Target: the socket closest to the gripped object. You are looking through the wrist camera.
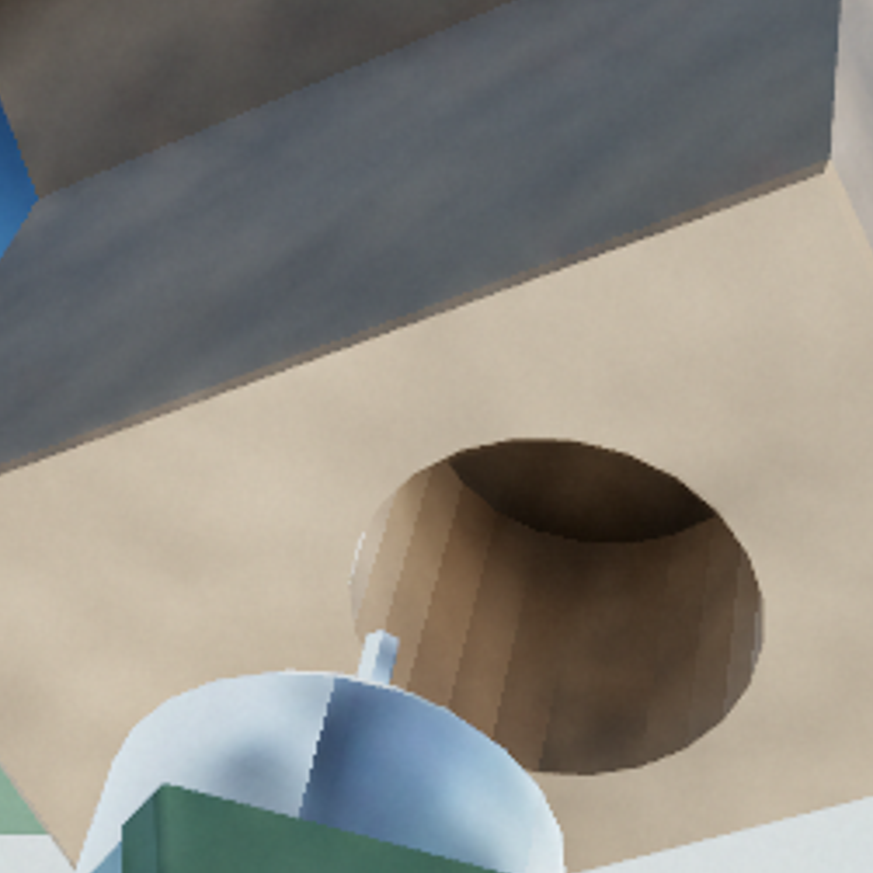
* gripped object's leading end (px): (382, 643)
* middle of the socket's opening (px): (554, 614)
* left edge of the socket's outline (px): (351, 564)
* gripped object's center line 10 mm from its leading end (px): (348, 777)
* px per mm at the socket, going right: 15.7
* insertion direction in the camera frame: [0.18, -0.55, 0.82]
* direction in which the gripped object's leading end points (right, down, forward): [0.18, -0.66, 0.73]
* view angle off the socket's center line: 37°
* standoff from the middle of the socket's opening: 19.0 mm
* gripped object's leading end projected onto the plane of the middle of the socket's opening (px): (436, 458)
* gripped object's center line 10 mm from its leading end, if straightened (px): (349, 757)
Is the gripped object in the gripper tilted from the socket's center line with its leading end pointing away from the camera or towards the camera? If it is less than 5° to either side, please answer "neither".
towards
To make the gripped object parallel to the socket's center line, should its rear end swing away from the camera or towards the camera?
towards
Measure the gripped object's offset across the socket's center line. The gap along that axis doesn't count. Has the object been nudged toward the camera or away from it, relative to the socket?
Toward it
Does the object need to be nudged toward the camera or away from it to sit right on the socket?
Away from it
